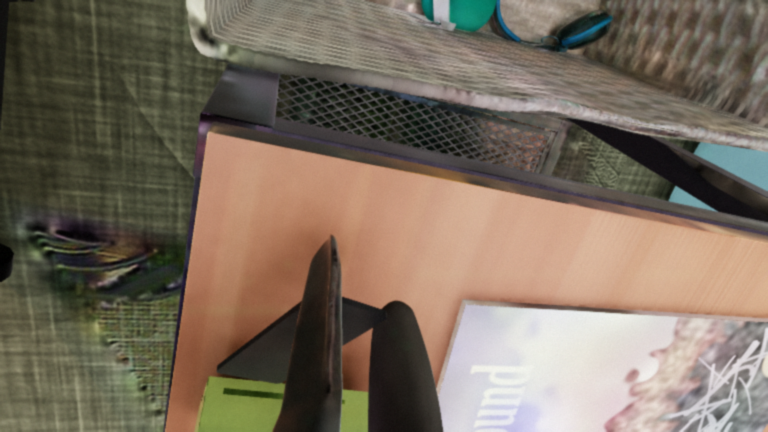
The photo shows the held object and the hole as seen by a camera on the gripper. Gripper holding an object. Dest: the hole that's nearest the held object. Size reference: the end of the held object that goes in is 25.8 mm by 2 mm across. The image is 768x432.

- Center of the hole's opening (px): (254,393)
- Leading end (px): (248,376)
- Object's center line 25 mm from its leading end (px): (282,353)
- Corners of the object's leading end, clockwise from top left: (215,367), (279,379), (278,384), (214,372)
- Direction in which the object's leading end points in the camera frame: [-0.63, 0.51, 0.59]
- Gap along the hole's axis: 36.2 mm
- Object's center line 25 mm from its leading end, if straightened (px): (260,347)
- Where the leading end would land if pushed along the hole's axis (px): (233,408)
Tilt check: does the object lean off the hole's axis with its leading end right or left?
Left
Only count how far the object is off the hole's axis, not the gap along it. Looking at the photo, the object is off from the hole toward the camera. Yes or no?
Yes
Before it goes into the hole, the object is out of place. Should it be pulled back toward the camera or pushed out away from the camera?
Pushed out
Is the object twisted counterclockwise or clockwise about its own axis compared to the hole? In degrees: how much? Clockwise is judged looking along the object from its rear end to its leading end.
Counterclockwise, 2°
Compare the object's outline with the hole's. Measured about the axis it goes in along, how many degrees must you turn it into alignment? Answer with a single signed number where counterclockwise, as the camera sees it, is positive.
-2 degrees
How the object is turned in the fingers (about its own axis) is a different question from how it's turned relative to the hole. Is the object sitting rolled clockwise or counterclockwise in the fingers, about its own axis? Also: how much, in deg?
Counterclockwise, 1°
